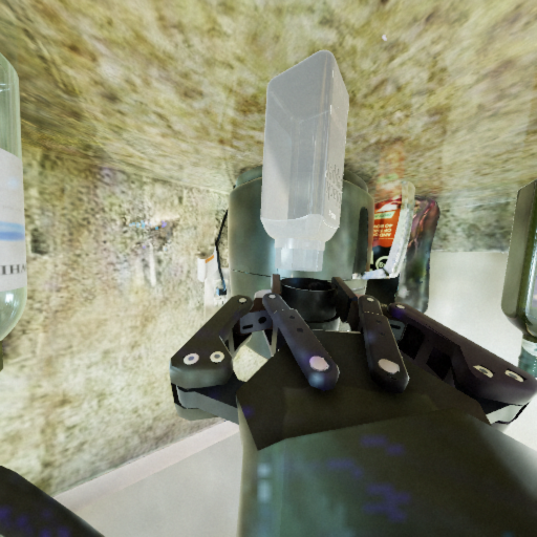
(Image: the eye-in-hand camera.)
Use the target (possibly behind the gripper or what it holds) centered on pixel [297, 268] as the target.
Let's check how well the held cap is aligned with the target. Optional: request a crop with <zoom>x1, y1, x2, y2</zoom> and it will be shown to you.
<zoom>240, 240, 370, 370</zoom>
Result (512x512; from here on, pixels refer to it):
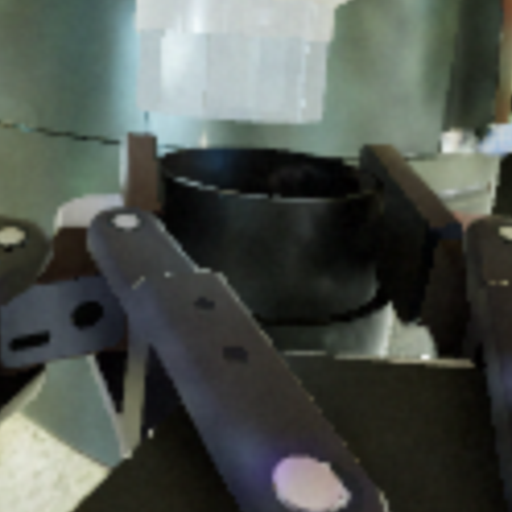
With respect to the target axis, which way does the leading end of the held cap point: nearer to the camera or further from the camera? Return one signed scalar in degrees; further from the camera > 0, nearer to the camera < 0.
-4.5
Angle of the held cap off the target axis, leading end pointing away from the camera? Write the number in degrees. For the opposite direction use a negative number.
-4.5
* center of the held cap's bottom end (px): [265, 167]
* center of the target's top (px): [226, 112]
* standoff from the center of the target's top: 10.1 mm
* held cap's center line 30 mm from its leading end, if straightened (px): [255, 309]
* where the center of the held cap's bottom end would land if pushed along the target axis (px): [269, 119]
